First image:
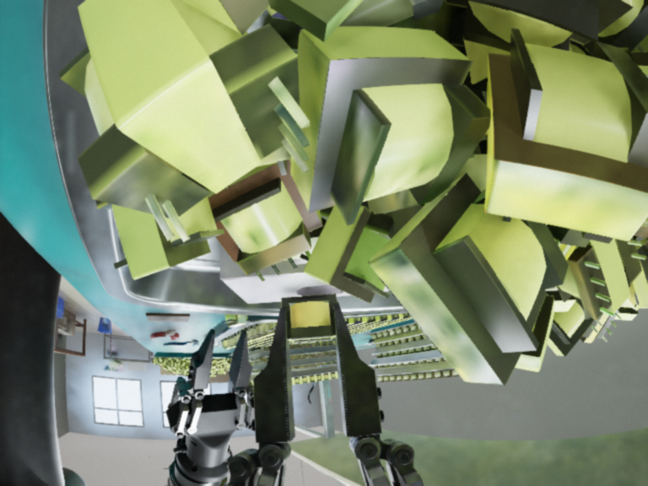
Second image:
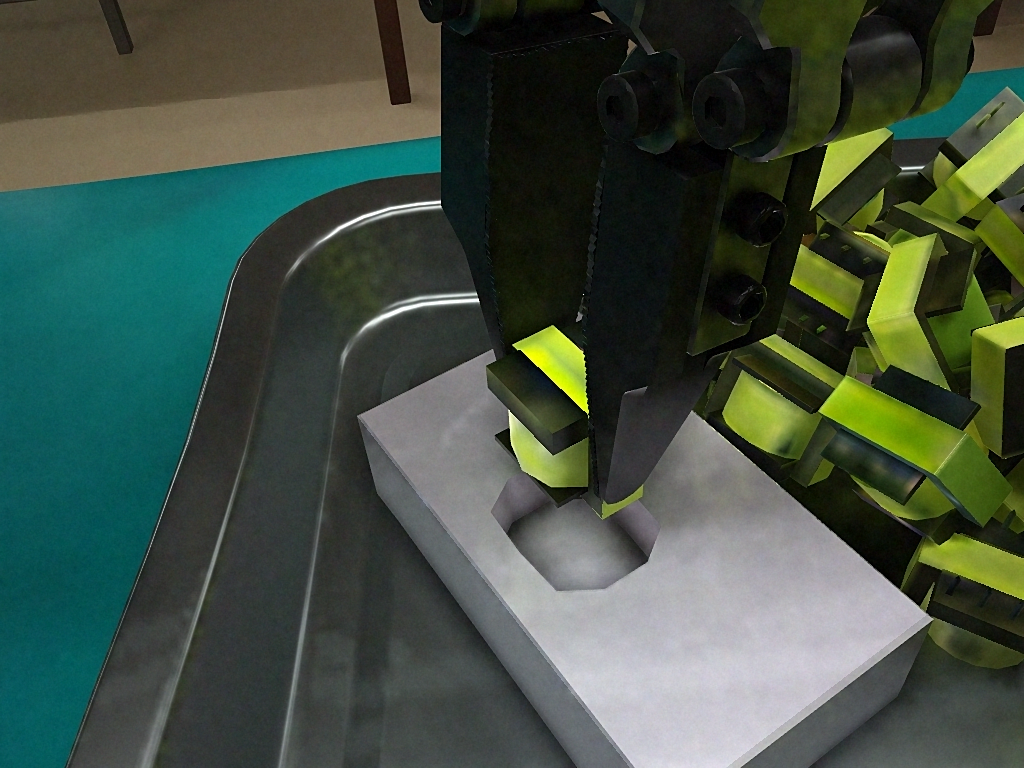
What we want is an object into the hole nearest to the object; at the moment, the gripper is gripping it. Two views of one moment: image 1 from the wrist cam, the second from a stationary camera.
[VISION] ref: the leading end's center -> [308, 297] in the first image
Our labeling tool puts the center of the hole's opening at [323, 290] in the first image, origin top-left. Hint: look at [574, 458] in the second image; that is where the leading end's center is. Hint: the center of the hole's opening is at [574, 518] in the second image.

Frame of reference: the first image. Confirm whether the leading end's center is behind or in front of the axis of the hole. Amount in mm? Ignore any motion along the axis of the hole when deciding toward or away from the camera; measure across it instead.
5.3 mm in front
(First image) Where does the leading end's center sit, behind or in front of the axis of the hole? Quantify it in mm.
5.3 mm in front
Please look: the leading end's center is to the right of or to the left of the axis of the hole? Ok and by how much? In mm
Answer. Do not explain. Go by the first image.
7.0 mm left
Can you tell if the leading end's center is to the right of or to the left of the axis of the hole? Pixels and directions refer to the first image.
Left
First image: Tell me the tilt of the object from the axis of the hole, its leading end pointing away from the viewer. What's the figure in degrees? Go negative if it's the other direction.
1
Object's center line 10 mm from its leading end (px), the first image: [310, 319]
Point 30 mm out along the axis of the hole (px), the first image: [329, 354]
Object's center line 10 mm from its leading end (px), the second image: [574, 414]
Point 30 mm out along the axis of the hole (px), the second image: [571, 380]
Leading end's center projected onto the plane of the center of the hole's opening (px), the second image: [575, 474]
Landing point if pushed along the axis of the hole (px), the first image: [308, 289]
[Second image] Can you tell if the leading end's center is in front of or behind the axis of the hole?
Behind
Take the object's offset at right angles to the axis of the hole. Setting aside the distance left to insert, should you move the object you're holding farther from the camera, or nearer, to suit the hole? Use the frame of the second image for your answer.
Nearer
